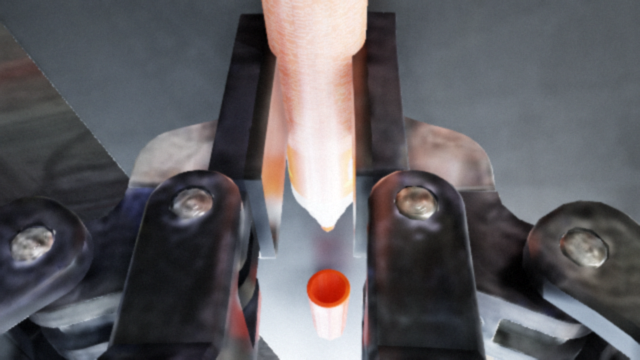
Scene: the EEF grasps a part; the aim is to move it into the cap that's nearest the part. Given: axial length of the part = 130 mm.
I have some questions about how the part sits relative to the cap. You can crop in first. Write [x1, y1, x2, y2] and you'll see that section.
[190, 90, 450, 350]
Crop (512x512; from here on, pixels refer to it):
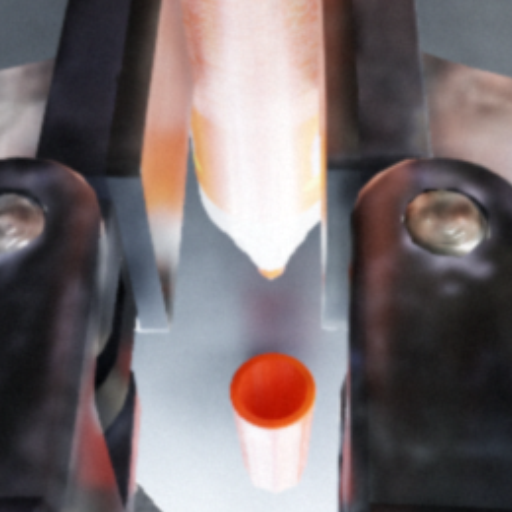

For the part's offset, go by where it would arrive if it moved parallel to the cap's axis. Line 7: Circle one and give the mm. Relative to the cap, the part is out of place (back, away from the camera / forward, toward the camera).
Forward, toward the camera, 5 mm

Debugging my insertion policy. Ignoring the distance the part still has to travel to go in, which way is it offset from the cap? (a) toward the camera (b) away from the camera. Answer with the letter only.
a

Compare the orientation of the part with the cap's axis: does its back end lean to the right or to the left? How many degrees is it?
1 degree left

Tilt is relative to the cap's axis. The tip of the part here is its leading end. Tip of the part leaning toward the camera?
No

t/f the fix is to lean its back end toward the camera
false
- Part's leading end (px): (271, 274)
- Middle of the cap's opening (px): (272, 389)
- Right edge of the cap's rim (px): (307, 388)
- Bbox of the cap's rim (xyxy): [238, 360, 306, 419]
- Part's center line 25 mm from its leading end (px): (266, 186)
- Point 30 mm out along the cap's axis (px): (269, 285)
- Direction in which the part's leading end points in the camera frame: [0.04, 0.50, 0.87]
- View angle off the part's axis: 25 degrees
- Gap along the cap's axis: 39 mm
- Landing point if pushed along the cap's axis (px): (275, 414)
